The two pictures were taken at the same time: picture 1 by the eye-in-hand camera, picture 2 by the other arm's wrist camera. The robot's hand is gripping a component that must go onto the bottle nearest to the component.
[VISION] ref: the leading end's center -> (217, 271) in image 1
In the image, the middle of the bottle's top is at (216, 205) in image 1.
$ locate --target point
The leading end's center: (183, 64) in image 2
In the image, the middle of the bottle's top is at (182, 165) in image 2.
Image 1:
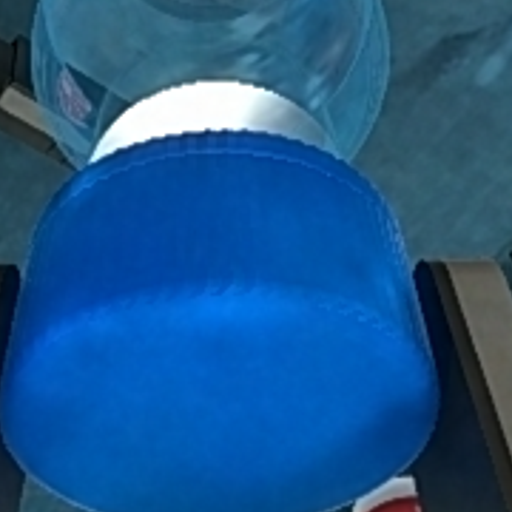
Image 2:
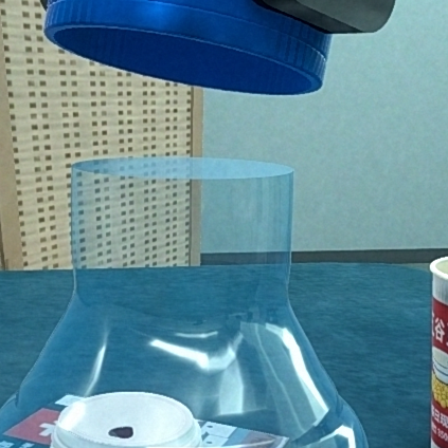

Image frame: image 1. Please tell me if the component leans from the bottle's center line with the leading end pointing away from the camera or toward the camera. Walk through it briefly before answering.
If it were straight, the component would be seen about 36° from end-on
It's seen about 49° from end-on
Its tail end leans 49 - 36 = 13° away from the camera, so its leading end points toward the camera
Final answer: Toward
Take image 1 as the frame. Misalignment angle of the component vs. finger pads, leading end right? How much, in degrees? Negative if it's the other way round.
0
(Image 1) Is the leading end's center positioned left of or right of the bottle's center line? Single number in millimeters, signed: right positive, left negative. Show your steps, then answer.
Leading end at (217, 271), bottle at (216, 205)
Gap along the axis ≈ 14.5 mm
Pushed straight on, it lands at (215, 203)
Its miss has a component of 1.1 px left
Scale that way ≈ 7.88 px/mm
Offset = 1.1 / 7.88 = 0.1 mm
Final answer: -0.1
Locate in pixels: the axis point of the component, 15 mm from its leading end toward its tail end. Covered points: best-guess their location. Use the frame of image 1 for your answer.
(220, 389)
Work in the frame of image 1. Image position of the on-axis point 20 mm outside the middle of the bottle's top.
(219, 304)
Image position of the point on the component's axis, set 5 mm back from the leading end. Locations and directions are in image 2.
(189, 28)
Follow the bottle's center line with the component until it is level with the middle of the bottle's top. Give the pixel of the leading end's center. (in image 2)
(182, 165)
